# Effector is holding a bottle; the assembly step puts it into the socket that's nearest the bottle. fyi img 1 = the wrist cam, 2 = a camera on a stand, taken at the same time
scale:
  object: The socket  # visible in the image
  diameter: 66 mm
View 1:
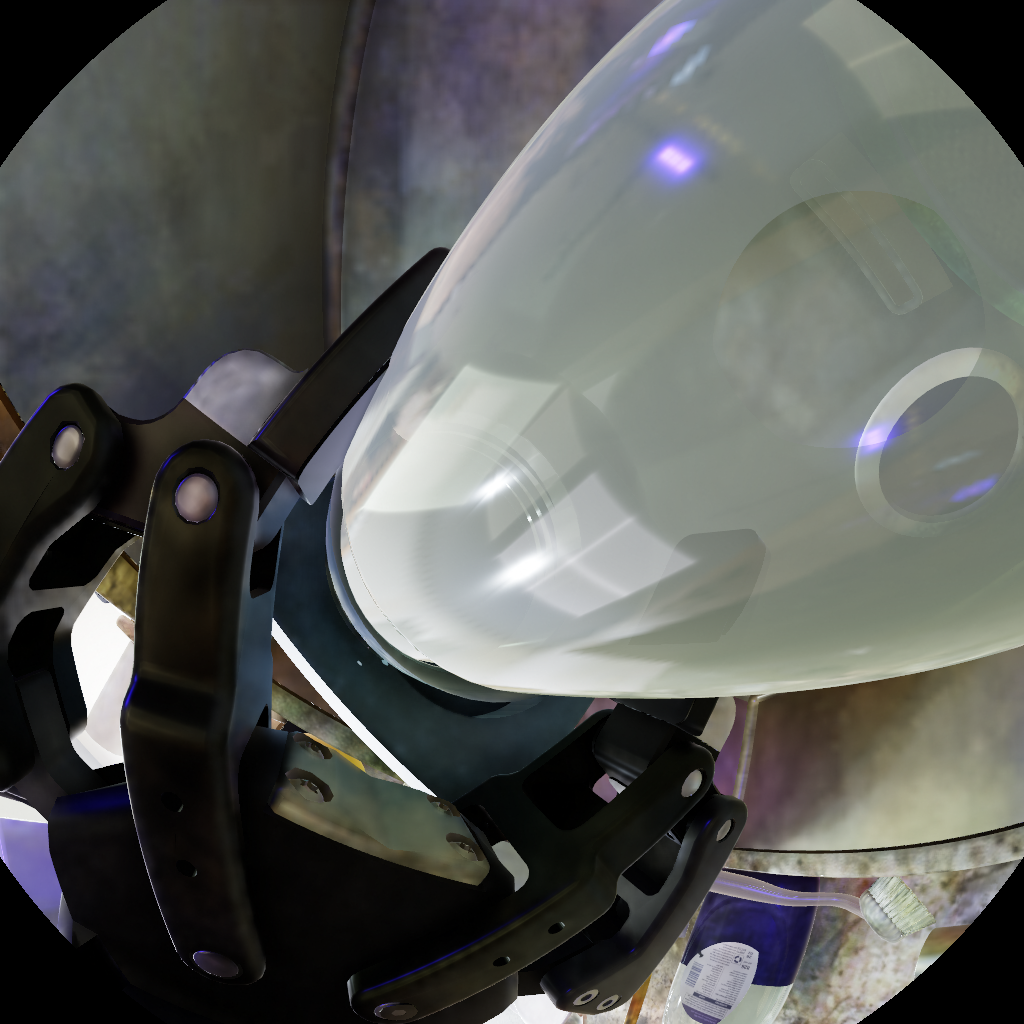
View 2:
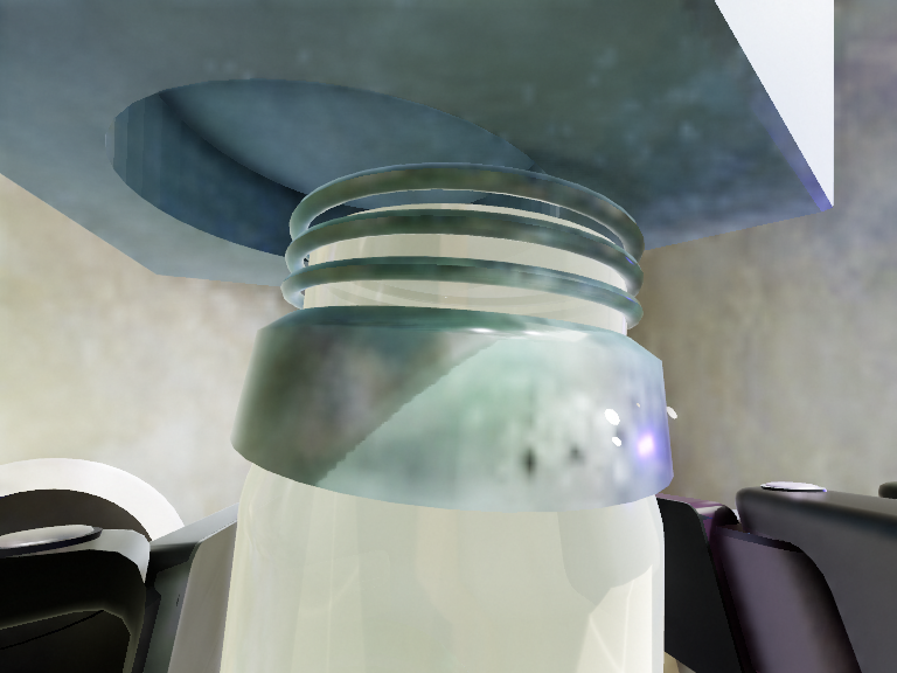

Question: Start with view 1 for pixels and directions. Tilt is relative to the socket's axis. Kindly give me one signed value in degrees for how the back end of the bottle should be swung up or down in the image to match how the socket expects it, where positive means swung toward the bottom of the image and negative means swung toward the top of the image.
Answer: -5°
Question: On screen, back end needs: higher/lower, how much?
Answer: Higher, 5°
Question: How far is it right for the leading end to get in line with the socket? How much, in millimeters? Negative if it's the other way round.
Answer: 16.1
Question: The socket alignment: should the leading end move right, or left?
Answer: Right
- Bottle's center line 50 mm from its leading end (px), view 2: (442,519)
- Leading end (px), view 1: (441,559)
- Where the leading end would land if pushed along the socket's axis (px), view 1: (436,563)
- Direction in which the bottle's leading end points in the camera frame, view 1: [-0.53, 0.30, 0.79]
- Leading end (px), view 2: (462,262)
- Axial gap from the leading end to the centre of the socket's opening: 4.2 mm
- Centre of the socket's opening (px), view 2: (371,231)
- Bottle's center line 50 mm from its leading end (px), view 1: (560,496)
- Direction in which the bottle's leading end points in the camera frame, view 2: [0.08, -0.99, 0.10]
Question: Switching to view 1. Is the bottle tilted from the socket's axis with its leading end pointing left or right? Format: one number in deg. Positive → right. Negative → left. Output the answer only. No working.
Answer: -3
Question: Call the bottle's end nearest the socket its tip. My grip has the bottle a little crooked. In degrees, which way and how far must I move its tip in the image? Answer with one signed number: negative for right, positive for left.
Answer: -3°
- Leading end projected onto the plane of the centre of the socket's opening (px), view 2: (462,241)
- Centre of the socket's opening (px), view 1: (488,600)
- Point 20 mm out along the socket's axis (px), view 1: (525,581)
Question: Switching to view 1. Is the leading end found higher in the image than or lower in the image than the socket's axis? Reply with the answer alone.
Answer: Higher
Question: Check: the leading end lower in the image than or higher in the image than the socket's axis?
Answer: Higher
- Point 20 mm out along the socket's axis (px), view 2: (369,338)
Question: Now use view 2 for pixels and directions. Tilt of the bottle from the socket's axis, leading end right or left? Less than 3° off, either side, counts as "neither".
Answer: Right
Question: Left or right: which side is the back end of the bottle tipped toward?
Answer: Left
